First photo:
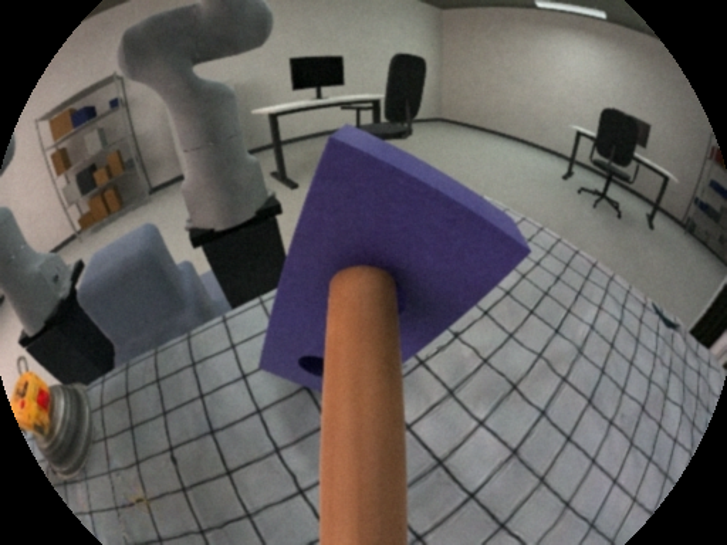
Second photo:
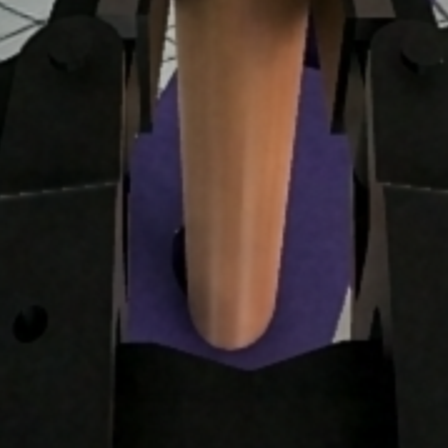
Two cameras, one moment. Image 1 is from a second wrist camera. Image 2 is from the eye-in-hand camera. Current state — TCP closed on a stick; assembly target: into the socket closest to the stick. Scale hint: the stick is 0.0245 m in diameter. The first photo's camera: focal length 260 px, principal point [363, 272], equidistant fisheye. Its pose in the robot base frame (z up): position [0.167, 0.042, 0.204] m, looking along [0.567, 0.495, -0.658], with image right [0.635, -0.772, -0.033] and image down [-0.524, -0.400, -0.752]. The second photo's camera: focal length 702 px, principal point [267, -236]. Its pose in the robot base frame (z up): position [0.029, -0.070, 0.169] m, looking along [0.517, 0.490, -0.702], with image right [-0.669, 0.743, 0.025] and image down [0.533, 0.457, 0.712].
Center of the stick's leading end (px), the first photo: [362, 284]
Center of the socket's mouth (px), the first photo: [372, 299]
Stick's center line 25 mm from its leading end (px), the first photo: [362, 348]
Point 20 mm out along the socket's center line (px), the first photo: [365, 339]
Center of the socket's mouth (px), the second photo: [220, 251]
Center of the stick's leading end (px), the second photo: [232, 297]
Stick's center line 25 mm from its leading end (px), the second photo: [233, 258]
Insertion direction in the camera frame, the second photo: [-0.20, 0.69, 0.69]
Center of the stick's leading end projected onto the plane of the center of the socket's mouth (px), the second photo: [230, 299]
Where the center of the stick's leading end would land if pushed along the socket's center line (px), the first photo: [364, 278]
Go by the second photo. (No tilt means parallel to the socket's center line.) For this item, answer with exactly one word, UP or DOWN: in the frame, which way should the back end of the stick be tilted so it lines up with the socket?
DOWN
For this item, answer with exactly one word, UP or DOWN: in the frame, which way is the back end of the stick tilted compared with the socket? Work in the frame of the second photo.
UP
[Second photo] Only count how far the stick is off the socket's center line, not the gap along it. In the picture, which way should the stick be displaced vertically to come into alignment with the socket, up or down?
Up
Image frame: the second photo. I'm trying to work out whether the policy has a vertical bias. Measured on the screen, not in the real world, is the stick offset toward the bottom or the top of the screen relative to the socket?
Bottom
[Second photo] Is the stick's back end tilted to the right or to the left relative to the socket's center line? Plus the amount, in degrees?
9° left
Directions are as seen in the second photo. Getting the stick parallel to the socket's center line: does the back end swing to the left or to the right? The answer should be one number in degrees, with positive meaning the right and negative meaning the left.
9
